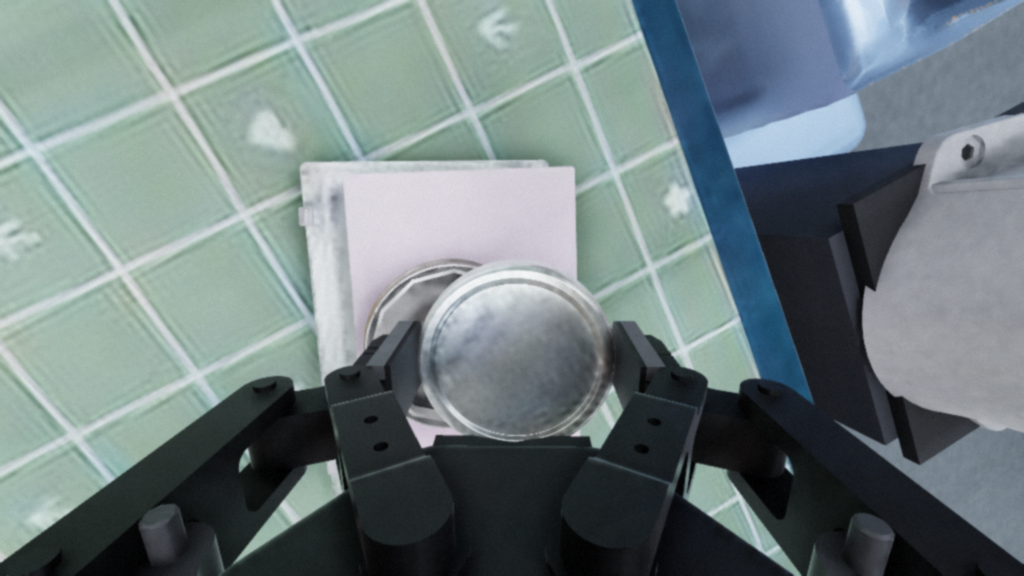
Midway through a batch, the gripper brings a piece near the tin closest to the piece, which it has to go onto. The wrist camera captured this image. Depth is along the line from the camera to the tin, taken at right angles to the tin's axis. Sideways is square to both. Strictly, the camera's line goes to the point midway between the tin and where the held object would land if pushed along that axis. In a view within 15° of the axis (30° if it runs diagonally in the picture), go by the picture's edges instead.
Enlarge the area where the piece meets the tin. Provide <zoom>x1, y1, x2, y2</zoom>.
<zoom>290, 86, 780, 576</zoom>
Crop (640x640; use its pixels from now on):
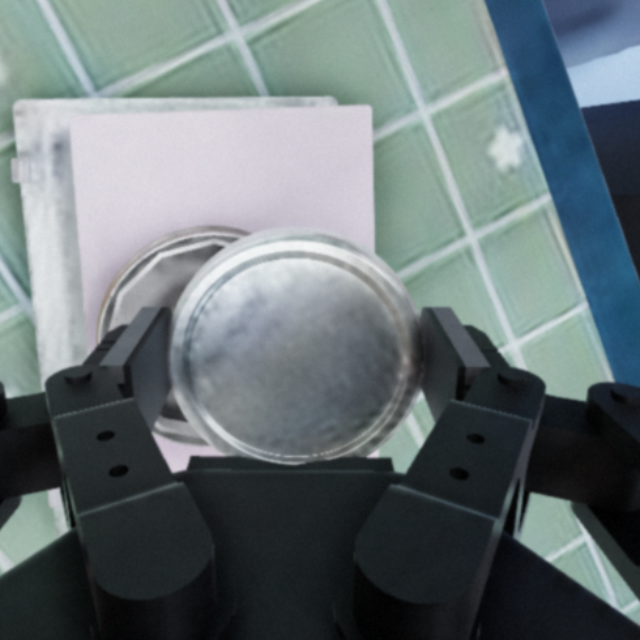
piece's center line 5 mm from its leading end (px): (295, 356)
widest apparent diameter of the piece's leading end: 248 px
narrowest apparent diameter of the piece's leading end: 232 px
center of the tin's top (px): (213, 343)

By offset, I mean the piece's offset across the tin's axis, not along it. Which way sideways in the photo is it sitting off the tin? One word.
right

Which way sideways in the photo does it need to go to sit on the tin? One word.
left
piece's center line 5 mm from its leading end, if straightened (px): (300, 354)
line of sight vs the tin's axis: 18 deg
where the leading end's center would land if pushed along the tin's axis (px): (284, 332)

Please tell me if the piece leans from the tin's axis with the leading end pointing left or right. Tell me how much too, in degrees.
right, 14 deg

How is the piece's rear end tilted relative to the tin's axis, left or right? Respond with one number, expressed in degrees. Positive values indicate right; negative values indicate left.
-14
